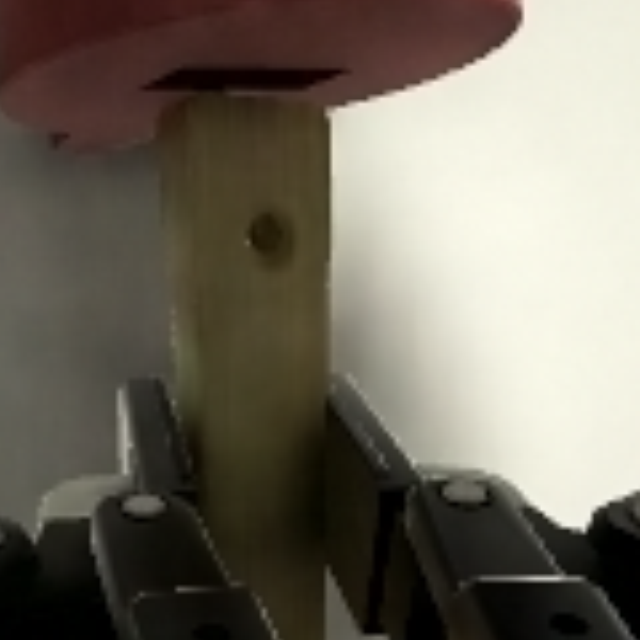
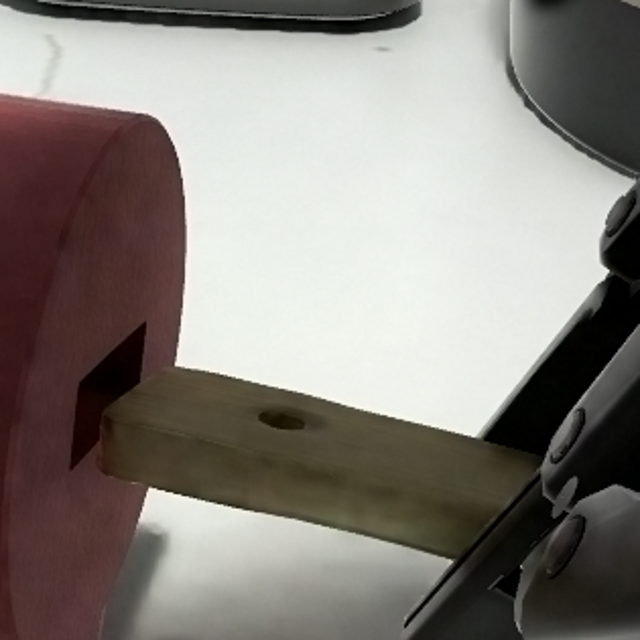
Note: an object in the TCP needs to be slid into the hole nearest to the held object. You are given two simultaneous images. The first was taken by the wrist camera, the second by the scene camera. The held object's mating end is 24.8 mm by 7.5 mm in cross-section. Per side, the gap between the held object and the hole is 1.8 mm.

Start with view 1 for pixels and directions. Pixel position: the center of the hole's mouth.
(247, 78)
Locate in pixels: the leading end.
(243, 101)
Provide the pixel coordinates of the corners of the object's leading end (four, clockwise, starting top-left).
(157, 101), (187, 86), (327, 101), (293, 114)
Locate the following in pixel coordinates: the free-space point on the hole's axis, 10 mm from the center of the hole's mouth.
(254, 151)
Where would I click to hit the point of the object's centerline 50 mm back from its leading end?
(259, 459)
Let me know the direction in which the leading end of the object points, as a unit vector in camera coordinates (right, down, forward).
[-0.04, -1.00, 0.03]
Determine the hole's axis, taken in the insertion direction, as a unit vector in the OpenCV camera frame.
[-0.11, -0.99, -0.02]
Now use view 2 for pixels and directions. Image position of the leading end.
(129, 413)
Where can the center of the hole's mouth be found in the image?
(110, 390)
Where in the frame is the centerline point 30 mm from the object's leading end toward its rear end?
(366, 468)
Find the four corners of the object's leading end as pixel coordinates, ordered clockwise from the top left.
(95, 412), (164, 361), (158, 415), (89, 472)
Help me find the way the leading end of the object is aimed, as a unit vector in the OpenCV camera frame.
[-0.91, -0.16, 0.39]
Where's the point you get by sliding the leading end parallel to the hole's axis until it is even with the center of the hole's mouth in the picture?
(111, 410)
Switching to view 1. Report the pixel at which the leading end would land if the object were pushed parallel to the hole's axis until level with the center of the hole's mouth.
(241, 84)
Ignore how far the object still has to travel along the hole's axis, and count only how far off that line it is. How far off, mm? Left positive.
1 mm
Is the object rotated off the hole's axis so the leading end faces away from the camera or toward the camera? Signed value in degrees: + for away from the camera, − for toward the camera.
+3.4
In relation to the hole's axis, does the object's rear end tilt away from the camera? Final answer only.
no
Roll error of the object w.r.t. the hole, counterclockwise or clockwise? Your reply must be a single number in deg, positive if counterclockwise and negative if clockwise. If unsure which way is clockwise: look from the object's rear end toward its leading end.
-1.1
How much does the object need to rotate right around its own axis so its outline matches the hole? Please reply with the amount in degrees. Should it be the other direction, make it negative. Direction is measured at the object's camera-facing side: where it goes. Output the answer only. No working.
-1.1
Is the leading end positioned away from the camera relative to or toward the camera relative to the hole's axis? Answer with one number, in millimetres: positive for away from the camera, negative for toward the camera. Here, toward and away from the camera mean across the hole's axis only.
+3
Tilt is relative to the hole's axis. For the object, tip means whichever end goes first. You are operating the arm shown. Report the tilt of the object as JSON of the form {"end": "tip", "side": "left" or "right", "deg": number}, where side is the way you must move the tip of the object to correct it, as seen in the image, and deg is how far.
{"end": "tip", "side": "left", "deg": 3.4}
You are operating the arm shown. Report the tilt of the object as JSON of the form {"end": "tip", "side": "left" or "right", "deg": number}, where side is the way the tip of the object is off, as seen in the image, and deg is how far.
{"end": "tip", "side": "right", "deg": 3.4}
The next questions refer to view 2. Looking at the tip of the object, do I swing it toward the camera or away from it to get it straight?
Toward
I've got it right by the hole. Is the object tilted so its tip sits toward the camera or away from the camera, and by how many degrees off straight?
Tip away from the camera, 4.6°
